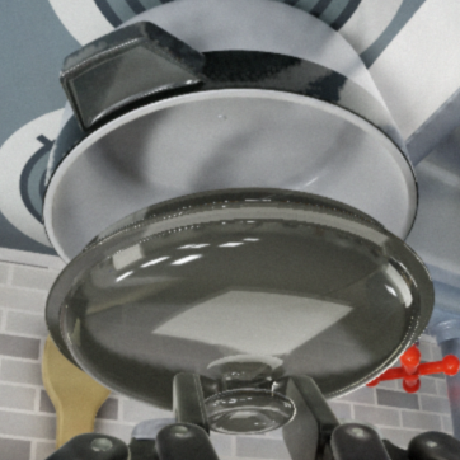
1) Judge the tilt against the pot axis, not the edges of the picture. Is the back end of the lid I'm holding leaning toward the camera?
Yes.
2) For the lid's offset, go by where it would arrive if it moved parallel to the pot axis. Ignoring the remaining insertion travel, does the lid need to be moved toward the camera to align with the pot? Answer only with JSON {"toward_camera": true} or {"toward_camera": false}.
{"toward_camera": true}
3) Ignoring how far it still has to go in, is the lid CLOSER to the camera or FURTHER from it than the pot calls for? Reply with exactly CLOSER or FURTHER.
FURTHER
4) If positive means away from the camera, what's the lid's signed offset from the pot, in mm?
+8.3 mm
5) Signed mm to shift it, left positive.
0.7 mm
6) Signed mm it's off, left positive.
-0.7 mm
